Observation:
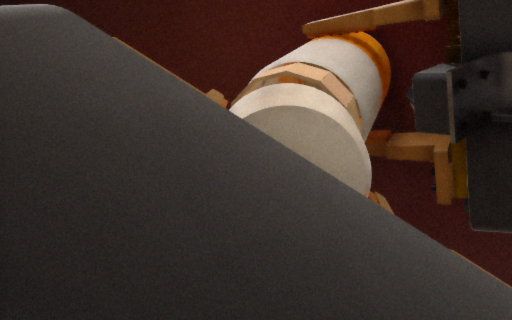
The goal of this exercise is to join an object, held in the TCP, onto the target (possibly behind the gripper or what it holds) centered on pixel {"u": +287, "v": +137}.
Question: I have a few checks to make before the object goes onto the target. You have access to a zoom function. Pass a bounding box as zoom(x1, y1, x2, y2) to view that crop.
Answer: zoom(170, 20, 460, 310)
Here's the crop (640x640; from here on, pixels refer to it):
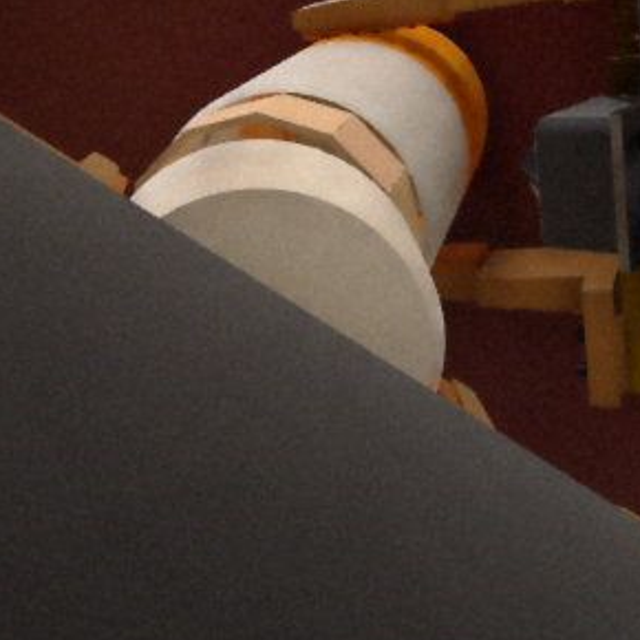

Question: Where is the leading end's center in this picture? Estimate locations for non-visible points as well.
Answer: (258, 303)

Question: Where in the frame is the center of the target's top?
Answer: (258, 259)

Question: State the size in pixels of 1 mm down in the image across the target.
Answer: 5.9

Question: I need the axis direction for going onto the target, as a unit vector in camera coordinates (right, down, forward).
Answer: [0.31, -0.33, 0.89]

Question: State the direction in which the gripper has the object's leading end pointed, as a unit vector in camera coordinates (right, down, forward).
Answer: [0.06, -0.33, 0.94]

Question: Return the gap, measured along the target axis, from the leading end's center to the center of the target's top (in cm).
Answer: 1.08 cm

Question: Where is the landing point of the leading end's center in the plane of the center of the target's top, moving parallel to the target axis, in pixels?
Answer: (275, 282)

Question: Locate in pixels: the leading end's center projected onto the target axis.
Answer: (240, 279)

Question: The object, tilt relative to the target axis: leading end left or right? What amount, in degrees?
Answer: left, 15.0°

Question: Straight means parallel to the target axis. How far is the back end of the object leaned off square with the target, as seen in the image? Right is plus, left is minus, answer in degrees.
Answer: 15.0°

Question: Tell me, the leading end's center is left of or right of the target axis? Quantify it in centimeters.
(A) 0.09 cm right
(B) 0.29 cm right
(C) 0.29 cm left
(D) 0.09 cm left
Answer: B

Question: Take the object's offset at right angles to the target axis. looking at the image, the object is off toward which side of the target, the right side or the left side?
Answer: the right side

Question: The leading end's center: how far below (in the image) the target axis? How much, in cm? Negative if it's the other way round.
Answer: 0.36

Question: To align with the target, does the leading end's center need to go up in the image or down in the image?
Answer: up
